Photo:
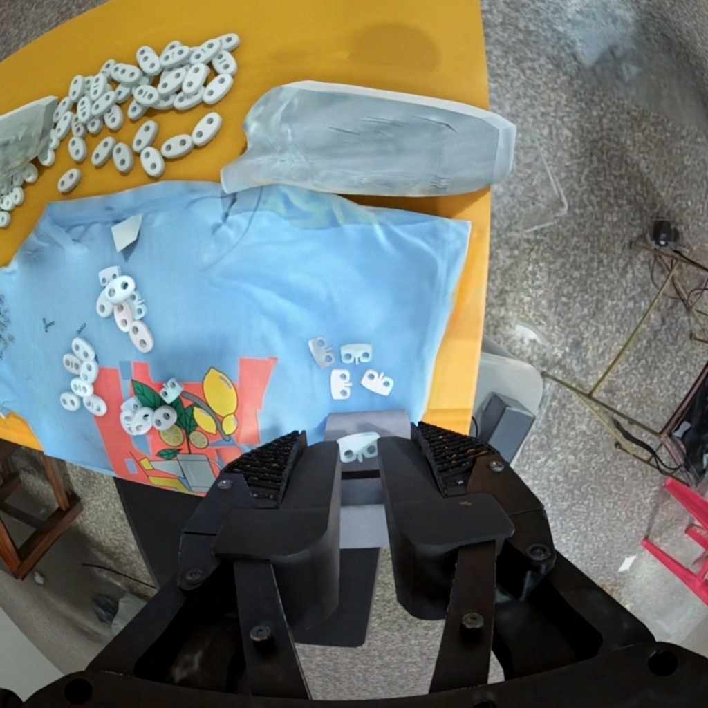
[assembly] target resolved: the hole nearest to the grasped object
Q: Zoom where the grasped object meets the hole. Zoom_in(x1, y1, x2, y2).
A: zoom_in(310, 400, 420, 510)
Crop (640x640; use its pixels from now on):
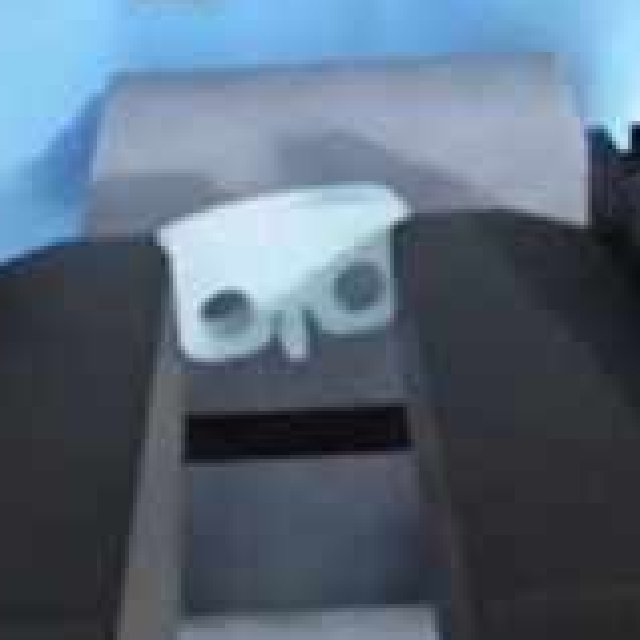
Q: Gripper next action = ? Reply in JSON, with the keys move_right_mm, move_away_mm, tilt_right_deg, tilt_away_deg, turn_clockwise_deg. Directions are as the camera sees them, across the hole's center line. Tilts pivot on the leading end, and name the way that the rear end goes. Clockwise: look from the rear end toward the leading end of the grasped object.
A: {"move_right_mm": -2.0, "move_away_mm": 0.3, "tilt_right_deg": -1, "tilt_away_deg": -3, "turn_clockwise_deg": 17}
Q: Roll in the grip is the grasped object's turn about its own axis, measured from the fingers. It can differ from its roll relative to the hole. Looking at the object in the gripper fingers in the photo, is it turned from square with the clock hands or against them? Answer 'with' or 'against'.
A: against
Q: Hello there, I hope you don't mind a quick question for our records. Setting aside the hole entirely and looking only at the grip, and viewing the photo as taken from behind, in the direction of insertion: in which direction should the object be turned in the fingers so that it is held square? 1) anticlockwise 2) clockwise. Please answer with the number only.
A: 2
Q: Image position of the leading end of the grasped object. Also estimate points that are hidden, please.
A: (291, 349)
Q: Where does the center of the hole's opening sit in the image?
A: (272, 434)
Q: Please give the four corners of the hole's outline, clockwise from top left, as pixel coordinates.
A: (137, 415), (409, 401), (412, 451), (131, 465)
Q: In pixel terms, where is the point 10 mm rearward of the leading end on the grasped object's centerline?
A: (283, 232)
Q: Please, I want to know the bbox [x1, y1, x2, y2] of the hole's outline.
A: [131, 401, 412, 465]
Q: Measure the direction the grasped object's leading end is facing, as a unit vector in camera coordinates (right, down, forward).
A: [0.07, 0.97, 0.22]
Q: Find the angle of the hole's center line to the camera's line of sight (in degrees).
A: 55 degrees
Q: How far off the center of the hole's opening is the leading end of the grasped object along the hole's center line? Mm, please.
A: 8.0 mm
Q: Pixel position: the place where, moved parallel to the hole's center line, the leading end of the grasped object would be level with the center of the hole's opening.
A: (298, 434)
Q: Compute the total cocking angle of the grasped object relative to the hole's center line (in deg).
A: 3 degrees
